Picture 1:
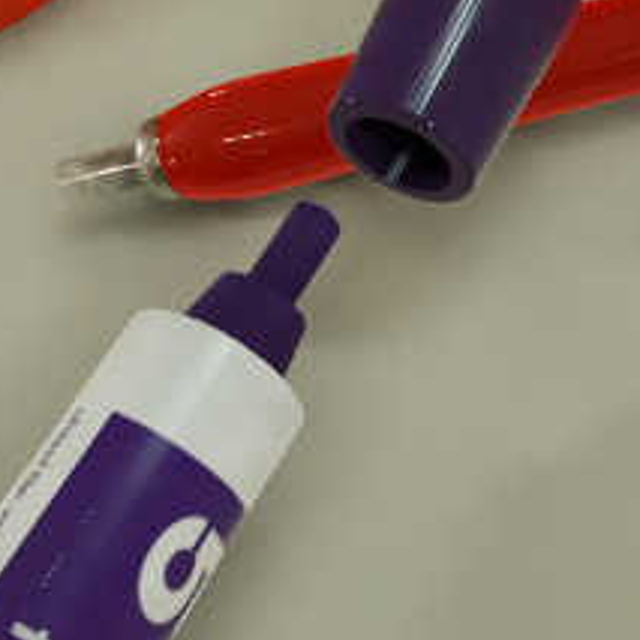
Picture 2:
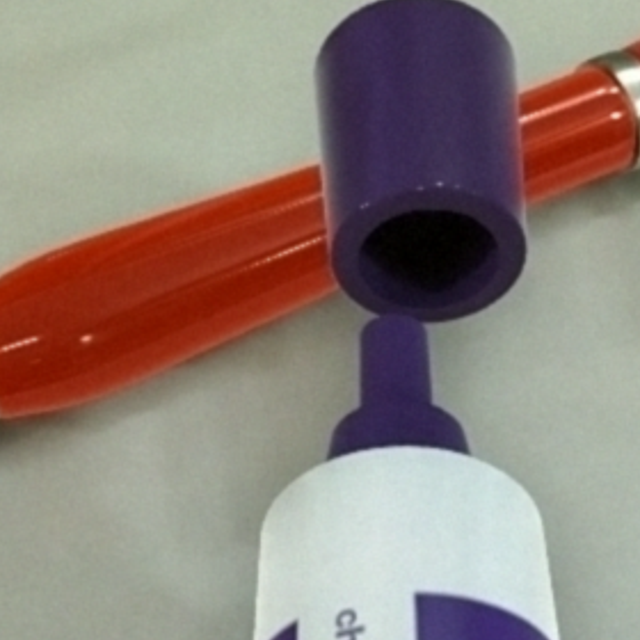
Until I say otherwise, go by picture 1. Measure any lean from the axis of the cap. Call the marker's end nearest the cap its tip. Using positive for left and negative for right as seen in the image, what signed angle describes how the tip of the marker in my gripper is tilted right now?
-3.6°

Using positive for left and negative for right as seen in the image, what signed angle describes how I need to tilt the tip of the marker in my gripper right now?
3.6°

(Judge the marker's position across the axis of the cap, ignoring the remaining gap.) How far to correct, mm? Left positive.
-3.6 mm

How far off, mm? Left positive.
3.6 mm

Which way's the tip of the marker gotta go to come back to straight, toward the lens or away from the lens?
Toward

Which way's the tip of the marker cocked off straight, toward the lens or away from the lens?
Away
